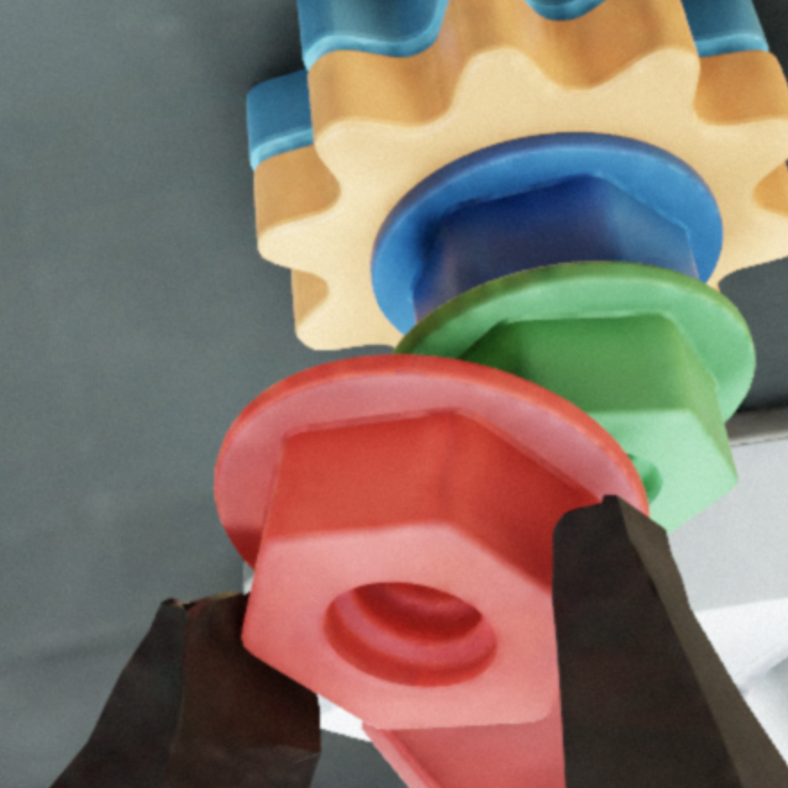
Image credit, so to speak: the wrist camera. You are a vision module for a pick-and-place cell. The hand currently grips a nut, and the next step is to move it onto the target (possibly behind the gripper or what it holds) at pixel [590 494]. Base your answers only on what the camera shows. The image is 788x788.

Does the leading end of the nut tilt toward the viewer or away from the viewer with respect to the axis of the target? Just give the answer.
away
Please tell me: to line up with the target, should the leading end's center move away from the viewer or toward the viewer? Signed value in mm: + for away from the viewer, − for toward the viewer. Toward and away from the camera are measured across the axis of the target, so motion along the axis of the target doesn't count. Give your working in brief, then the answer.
Leading end at [430, 501], target at [590, 494]
Gap along the axis ≈ 5.7 mm
Pushed straight on, it lands at [421, 440]
Its miss has a component of 80.2 px toward the viewer
Scale that way ≈ 6.12 px/mm
Offset = 80.2 / 6.12 = 13.1 mm
Answer: 13.1
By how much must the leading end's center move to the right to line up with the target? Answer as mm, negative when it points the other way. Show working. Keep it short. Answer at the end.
Leading end at [430, 501], target at [590, 494]
Gap along the axis ≈ 5.7 mm
Pushed straight on, it lands at [421, 440]
Its miss has a component of 156.6 px to the left
Scale that way ≈ 11.88 px/mm
Offset = 156.6 / 11.88 = 13.2 mm
Answer: 13.2
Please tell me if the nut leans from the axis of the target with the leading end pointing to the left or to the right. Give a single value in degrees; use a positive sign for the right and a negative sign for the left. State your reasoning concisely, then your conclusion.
Leading end at [430, 501]
10 mm back along its center line: [413, 607]
If it were straight, that would be at [446, 618]
The difference has a component of 28.8 px to the left
At about 13.29 px/mm, that's 28.8 / 13.29 = 2.2 mm
Its rear end leans asin(2.2 / 10) = 13° that way, so its leading end points to the right
Answer: 13
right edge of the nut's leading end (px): [649, 504]
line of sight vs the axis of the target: 61°
